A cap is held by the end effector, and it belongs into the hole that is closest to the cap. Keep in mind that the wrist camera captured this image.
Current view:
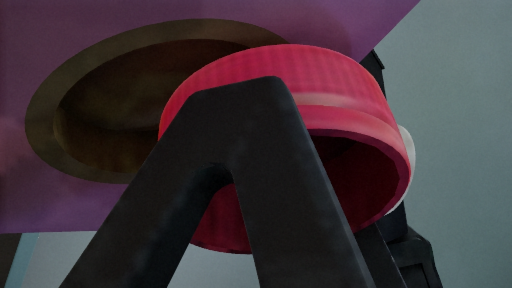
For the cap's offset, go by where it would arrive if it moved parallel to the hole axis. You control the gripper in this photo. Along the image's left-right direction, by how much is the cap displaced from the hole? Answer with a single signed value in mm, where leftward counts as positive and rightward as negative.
-17.0 mm
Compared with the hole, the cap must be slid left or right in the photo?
Left
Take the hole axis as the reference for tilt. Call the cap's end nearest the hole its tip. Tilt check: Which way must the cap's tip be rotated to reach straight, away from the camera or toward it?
The tip must be rotated 6° toward the camera.
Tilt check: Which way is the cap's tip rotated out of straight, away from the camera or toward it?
The tip is rotated 6° away from the camera.
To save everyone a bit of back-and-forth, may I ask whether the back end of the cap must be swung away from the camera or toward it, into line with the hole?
Away
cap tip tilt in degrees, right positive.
8
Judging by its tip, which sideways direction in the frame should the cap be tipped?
Left
